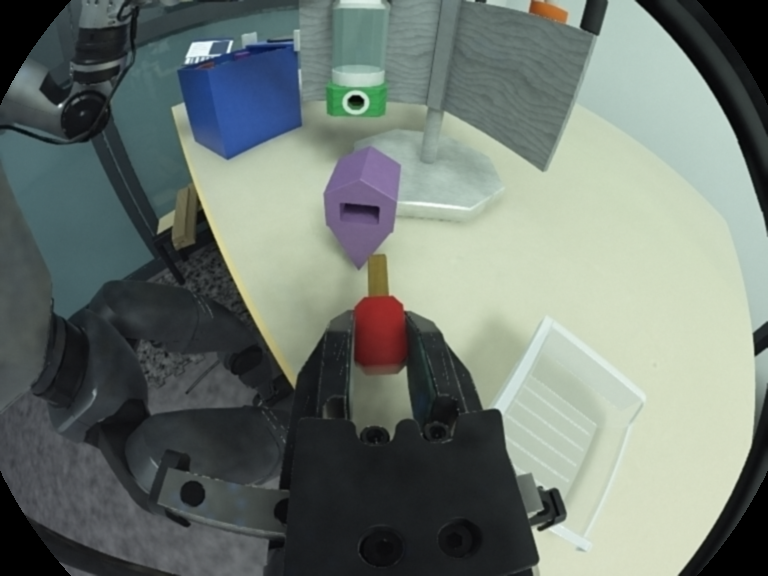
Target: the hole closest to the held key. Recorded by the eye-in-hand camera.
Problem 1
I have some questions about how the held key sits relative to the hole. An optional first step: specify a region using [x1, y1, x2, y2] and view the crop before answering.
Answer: [280, 170, 540, 430]
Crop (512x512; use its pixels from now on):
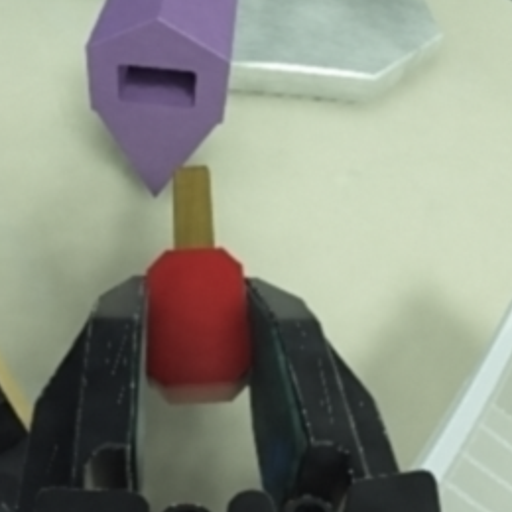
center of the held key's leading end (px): [191, 167]
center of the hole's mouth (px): [156, 86]
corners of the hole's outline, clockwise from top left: [117, 63], [196, 71], [194, 108], [118, 100]
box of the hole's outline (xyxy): [117, 63, 196, 108]
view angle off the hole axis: 40 degrees
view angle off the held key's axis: 44 degrees
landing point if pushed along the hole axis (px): [204, 84]
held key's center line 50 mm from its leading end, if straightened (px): [164, 351]

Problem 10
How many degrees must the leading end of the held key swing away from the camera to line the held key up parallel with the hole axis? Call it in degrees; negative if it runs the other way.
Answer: -4

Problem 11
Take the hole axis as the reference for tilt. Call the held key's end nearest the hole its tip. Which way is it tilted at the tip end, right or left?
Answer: left

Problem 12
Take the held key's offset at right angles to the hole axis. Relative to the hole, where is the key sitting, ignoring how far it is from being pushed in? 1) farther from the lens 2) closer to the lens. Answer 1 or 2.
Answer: 2

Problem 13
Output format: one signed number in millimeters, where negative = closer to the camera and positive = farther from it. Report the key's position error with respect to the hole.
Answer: -4.3

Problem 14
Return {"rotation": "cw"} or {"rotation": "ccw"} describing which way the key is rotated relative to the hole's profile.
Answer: {"rotation": "ccw"}

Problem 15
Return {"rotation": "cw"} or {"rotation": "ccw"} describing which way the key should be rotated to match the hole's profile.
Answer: {"rotation": "cw"}

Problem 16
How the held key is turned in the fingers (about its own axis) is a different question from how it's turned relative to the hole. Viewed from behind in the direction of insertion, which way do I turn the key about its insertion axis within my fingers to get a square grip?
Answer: Clockwise

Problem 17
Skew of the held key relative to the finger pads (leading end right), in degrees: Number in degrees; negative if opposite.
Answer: 0
